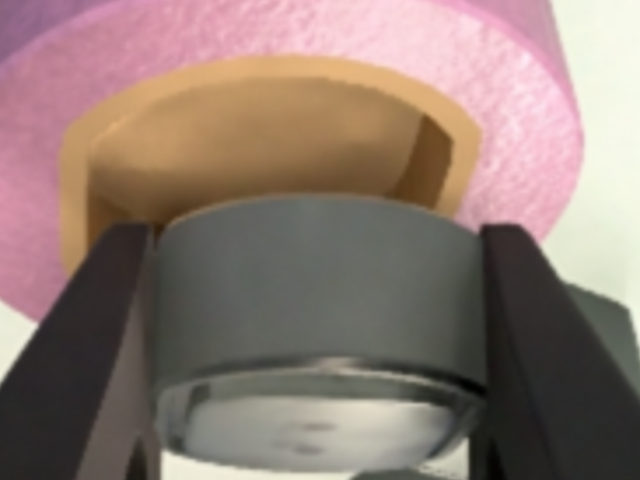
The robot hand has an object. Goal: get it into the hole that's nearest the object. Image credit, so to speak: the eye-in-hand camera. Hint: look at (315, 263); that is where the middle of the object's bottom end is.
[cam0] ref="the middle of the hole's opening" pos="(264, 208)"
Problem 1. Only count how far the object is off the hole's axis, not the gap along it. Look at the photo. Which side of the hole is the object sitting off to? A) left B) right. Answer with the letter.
B

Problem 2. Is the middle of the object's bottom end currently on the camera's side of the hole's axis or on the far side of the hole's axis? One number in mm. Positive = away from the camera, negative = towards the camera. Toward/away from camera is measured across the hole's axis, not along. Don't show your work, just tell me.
2.6

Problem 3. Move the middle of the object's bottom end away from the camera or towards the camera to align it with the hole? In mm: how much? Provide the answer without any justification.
2.6 mm towards

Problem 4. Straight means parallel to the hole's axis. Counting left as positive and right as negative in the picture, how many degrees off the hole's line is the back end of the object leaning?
6°

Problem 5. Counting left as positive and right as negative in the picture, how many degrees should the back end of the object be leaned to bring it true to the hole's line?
-6°

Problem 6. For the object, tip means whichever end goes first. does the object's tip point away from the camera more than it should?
no

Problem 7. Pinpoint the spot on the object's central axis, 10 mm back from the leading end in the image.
(314, 389)

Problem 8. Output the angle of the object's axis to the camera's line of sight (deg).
67

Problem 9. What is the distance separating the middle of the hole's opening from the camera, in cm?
10.6 cm

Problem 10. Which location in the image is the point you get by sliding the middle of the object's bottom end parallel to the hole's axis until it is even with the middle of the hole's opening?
(309, 222)

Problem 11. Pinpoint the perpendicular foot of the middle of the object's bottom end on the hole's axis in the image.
(268, 250)

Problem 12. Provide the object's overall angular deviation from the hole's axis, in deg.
12

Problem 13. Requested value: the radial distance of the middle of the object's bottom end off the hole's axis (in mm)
4.3
